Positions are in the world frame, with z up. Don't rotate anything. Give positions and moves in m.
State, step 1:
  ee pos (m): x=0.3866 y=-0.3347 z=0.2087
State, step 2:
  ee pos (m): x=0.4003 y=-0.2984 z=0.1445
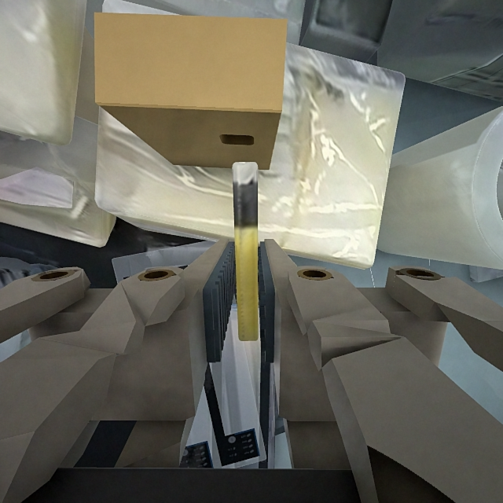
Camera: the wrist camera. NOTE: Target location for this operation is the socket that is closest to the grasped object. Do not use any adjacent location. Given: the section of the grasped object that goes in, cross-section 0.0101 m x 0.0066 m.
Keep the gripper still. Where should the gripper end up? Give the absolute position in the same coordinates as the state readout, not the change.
x=0.4003 y=-0.2984 z=0.1445
